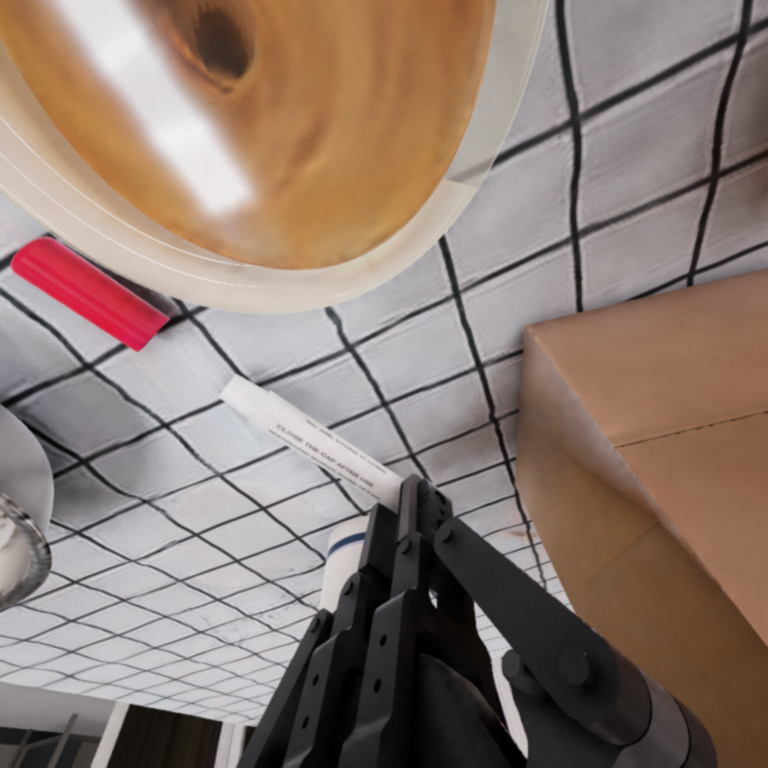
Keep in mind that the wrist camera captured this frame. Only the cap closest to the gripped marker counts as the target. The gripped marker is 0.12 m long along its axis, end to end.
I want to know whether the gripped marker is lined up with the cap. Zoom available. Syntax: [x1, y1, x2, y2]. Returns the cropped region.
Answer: [110, 240, 370, 500]
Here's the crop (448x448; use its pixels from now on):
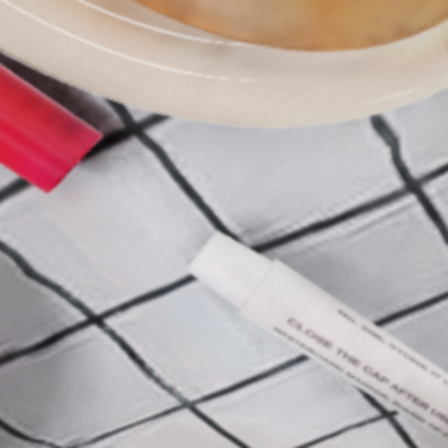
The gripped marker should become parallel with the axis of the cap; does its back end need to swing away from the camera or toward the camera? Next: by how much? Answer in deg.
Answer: away, 14°
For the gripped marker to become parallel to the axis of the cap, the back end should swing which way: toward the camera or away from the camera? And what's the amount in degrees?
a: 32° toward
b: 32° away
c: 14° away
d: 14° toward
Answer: c
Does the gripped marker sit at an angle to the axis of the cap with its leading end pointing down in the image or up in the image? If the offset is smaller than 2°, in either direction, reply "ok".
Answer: ok
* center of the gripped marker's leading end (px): [201, 250]
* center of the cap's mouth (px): [76, 164]
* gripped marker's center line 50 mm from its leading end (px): [380, 365]
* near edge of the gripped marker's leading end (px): [200, 249]
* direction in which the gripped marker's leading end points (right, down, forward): [-0.75, -0.58, -0.31]
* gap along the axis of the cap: 2.89 cm
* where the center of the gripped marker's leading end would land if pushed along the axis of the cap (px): [74, 165]
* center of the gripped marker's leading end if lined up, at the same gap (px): [198, 246]
